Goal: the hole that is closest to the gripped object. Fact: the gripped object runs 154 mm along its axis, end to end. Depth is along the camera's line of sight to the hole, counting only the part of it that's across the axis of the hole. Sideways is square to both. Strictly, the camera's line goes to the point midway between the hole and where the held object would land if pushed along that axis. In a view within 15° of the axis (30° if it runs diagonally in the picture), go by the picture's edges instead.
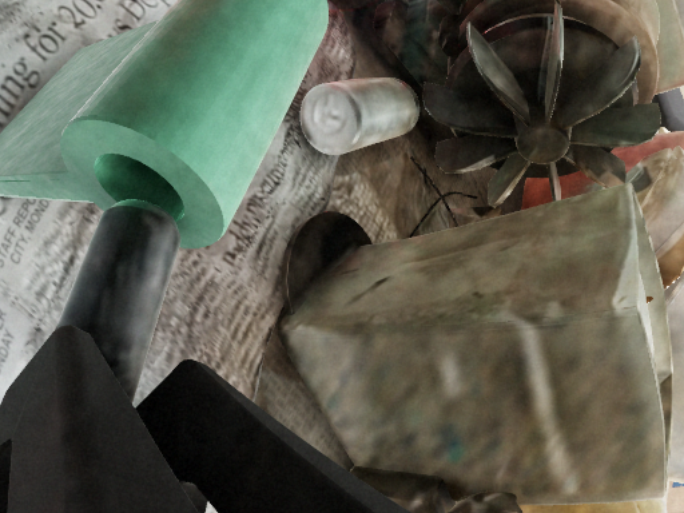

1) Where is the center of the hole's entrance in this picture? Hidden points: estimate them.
(137, 190)
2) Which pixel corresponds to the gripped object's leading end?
(144, 219)
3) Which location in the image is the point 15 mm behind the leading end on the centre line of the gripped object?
(114, 303)
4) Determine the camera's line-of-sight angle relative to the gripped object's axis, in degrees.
58°
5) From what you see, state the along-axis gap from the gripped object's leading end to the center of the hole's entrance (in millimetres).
1.2 mm
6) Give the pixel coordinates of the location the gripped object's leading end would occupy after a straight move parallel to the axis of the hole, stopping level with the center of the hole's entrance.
(148, 213)
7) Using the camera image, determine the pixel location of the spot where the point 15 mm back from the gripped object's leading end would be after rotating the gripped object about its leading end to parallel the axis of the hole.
(94, 297)
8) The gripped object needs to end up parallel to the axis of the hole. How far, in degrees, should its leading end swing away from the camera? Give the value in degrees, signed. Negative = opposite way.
-8
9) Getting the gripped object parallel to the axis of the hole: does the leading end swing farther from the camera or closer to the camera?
closer
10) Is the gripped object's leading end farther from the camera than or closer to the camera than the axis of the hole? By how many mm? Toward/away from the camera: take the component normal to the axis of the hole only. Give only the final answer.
farther, 4.5 mm
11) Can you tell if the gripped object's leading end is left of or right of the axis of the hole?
right
